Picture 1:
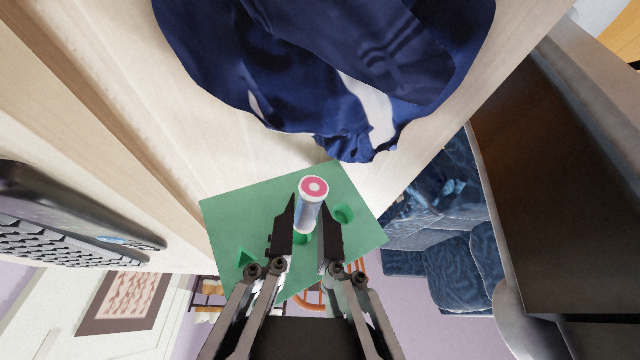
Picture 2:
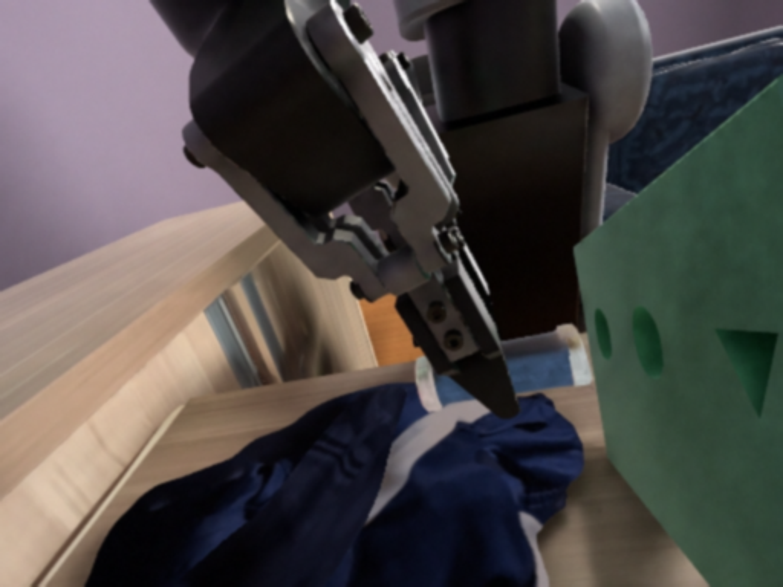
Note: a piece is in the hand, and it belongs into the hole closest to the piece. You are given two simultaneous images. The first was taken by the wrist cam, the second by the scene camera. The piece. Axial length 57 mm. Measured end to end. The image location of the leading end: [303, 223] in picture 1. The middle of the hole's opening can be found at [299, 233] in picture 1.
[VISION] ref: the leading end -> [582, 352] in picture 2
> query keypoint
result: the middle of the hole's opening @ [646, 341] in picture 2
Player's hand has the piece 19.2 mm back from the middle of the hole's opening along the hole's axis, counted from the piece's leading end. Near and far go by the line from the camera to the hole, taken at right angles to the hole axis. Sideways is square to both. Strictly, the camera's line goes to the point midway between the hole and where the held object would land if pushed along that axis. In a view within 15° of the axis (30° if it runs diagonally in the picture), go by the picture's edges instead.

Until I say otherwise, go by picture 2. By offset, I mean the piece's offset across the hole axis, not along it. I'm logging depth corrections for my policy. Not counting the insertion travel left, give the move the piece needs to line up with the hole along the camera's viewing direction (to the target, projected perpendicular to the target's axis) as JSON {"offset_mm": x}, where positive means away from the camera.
{"offset_mm": -1.9}
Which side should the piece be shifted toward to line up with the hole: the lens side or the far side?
the lens side
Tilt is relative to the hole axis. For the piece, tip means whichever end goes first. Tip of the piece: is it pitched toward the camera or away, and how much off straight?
Toward, 4°
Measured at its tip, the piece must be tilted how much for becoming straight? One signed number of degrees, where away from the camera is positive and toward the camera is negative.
+4°
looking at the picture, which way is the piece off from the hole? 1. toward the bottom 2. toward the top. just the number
1
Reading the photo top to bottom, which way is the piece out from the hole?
Toward the bottom
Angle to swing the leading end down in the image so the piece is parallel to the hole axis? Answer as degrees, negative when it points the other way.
6
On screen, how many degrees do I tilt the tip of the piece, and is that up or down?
6°, down
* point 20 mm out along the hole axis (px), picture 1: [302, 225]
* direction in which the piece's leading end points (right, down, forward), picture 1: [-0.22, 0.62, 0.75]
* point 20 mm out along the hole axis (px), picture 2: [579, 348]
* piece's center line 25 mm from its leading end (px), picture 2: [507, 367]
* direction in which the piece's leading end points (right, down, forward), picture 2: [0.93, -0.25, -0.29]
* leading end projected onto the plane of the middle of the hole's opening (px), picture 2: [645, 346]
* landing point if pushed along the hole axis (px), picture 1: [300, 230]
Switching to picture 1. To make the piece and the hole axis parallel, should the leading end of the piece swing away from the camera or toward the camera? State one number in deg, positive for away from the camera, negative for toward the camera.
7
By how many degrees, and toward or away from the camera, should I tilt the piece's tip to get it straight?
7 degrees, away from the camera.
